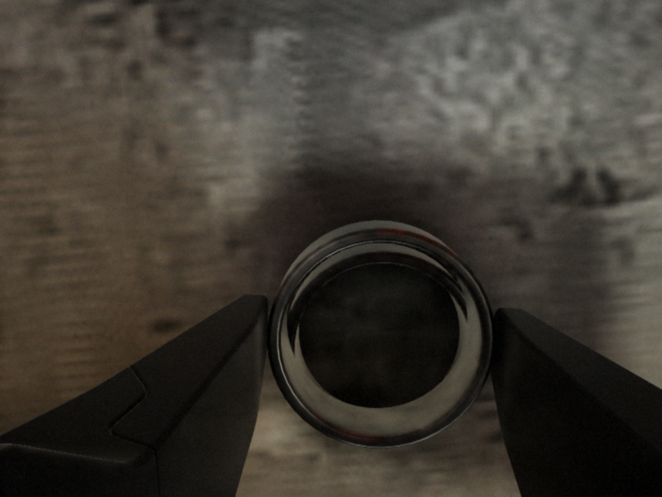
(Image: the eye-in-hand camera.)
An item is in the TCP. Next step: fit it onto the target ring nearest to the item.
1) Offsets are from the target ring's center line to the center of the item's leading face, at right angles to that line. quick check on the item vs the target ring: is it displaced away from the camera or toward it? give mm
toward the camera, 6 mm

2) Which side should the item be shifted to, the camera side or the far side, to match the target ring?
The far side, 6 mm.
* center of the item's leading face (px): x=376, y=322
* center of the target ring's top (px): x=382, y=351
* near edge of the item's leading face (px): x=356, y=221
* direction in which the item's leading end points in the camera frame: [0.01, -0.16, 0.99]
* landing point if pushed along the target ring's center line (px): x=376, y=320
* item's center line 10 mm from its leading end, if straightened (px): x=380, y=338
